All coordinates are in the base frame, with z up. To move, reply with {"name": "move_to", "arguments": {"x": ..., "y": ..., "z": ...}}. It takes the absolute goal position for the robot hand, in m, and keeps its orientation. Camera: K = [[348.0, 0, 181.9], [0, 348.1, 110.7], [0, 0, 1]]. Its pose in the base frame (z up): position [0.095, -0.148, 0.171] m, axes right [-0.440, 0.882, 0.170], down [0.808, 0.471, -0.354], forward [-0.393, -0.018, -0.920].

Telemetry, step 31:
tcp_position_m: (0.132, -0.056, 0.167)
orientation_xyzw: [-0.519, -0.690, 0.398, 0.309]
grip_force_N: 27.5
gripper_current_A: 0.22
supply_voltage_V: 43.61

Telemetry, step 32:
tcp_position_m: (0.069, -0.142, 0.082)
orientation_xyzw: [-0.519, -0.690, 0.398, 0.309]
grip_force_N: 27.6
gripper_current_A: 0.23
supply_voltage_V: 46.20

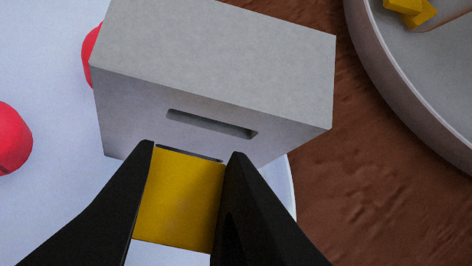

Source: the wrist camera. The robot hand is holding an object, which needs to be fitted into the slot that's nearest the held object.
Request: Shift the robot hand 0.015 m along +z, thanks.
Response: {"name": "move_to", "arguments": {"x": 0.069, "y": -0.142, "z": 0.097}}

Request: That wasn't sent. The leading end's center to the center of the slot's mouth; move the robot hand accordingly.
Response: {"name": "move_to", "arguments": {"x": 0.058, "y": -0.140, "z": 0.083}}

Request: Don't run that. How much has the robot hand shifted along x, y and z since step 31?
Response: (-0.063, -0.086, -0.085)
